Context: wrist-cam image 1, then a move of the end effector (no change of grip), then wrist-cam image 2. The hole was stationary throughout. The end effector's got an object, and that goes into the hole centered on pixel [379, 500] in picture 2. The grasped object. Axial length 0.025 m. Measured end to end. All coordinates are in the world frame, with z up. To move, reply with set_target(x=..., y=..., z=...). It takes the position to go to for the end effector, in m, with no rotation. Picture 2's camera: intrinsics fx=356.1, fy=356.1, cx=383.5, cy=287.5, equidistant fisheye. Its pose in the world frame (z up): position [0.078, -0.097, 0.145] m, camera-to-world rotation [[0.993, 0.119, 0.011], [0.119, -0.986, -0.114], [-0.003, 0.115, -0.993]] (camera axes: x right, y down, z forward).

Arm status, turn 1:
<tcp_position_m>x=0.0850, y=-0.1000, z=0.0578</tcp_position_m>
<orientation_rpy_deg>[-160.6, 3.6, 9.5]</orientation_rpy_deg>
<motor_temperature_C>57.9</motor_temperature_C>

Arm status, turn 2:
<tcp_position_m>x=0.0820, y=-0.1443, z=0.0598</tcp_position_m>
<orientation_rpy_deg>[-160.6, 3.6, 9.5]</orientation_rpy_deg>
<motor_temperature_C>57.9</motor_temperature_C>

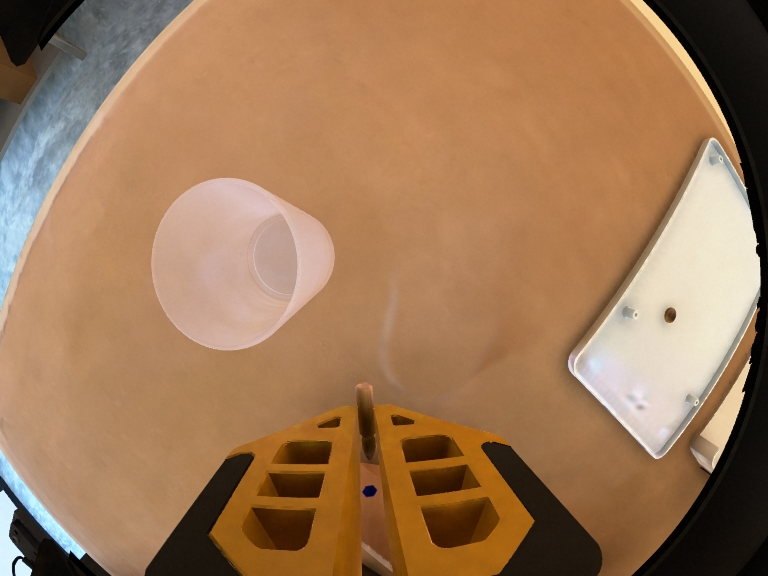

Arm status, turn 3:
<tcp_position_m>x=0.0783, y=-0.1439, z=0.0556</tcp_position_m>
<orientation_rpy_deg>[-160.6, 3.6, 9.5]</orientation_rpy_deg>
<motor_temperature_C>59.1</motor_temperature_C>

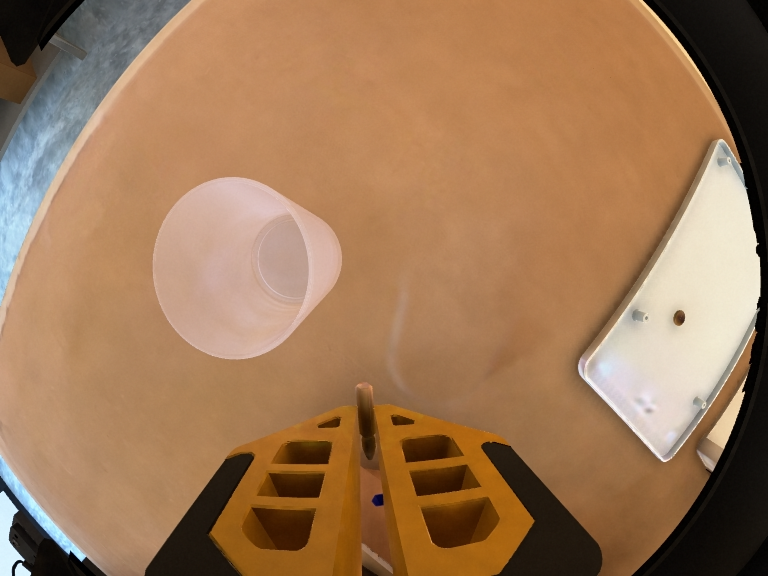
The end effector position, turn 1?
x=0.0850, y=-0.1000, z=0.0578
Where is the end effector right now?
x=0.0783, y=-0.1439, z=0.0556
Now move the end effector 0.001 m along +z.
set_target(x=0.0783, y=-0.1439, z=0.0566)
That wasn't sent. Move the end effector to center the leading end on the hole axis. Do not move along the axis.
set_target(x=0.0741, y=-0.1442, z=0.0528)
